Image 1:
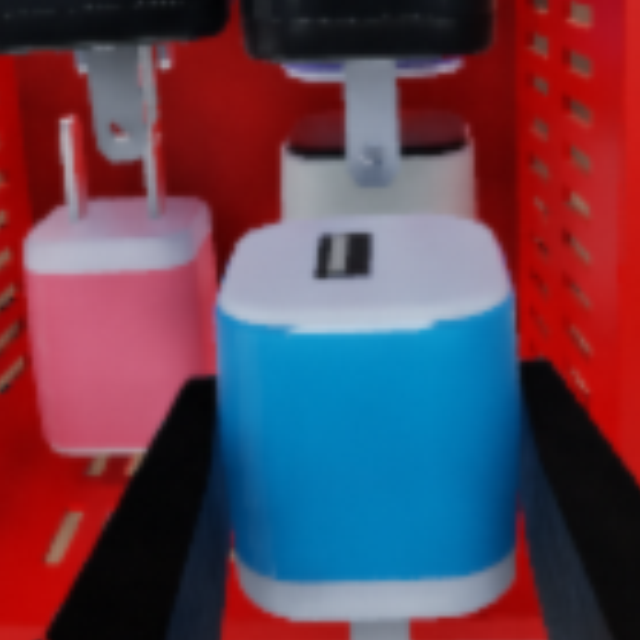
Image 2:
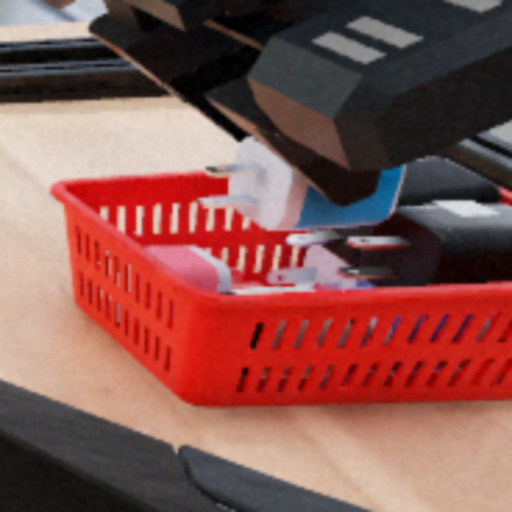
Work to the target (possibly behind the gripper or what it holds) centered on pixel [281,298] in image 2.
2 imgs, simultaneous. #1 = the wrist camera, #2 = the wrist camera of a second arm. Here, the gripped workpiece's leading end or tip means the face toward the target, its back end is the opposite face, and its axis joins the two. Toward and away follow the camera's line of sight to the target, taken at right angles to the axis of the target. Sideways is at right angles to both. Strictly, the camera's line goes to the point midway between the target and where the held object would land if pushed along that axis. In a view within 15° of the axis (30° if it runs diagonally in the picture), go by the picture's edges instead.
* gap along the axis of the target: 33 mm
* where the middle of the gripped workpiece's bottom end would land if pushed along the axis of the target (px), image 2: (282, 297)
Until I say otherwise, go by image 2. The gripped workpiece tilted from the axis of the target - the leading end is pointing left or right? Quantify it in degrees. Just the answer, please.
right, 2°
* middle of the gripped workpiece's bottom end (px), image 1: (371, 342)
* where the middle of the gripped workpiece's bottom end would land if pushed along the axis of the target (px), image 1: (377, 255)
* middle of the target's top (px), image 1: (379, 257)
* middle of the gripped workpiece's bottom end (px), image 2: (303, 218)
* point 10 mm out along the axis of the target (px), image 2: (287, 275)
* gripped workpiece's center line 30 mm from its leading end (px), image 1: (369, 474)
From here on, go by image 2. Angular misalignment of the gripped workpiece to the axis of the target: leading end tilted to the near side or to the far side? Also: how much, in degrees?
far side, 3°
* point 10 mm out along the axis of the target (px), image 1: (378, 280)
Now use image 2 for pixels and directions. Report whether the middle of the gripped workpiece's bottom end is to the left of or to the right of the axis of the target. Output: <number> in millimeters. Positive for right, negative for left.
0
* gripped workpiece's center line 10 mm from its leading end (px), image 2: (308, 193)
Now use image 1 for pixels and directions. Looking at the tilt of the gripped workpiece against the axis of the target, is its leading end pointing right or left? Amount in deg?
left, 1°
